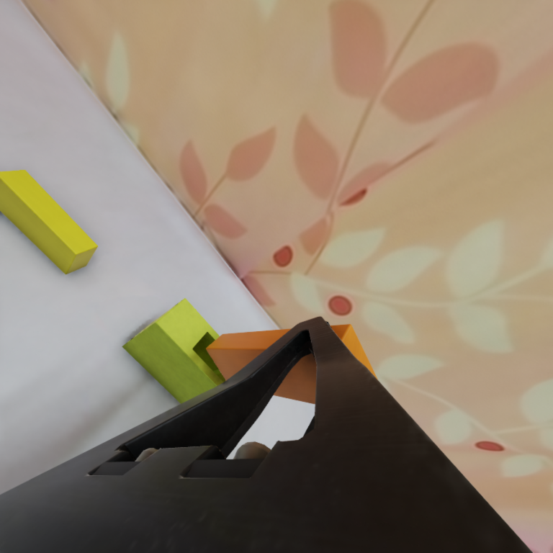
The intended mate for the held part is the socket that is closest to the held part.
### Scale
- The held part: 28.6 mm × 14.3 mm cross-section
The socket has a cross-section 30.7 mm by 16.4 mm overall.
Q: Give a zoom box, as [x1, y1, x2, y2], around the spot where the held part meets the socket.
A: [160, 260, 350, 450]
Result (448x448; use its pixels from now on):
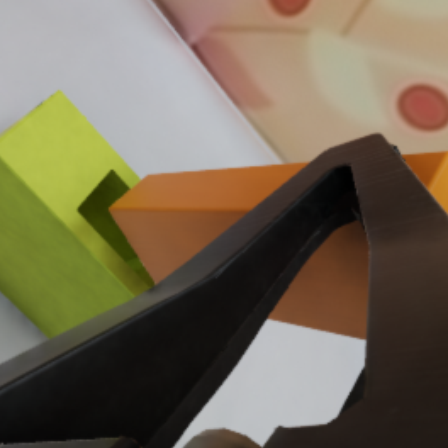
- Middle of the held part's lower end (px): [155, 234]
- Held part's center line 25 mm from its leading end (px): [213, 238]
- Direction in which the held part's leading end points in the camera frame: [-0.69, 0.22, 0.69]
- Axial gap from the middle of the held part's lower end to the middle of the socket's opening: 12.8 mm
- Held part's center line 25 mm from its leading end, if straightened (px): [219, 210]
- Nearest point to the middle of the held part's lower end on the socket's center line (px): [158, 215]
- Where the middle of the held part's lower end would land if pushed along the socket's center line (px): [127, 245]

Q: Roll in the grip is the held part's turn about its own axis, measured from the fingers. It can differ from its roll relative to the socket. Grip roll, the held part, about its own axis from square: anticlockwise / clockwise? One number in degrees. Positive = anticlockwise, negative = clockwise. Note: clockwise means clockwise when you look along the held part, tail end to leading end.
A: 0

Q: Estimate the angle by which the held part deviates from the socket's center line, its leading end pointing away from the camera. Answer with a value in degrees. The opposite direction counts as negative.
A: 9

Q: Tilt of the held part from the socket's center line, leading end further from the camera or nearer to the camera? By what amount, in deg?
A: 9° further

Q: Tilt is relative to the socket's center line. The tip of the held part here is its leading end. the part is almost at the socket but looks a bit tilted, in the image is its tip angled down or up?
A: its tip is angled up.

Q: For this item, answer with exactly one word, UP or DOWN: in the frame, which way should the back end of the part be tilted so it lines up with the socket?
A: UP

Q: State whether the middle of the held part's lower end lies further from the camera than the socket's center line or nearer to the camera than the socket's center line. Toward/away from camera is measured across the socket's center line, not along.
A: Nearer

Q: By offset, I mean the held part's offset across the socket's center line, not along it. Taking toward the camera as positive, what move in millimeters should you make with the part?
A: -2.7 mm

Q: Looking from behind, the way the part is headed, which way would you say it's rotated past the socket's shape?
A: Clockwise.
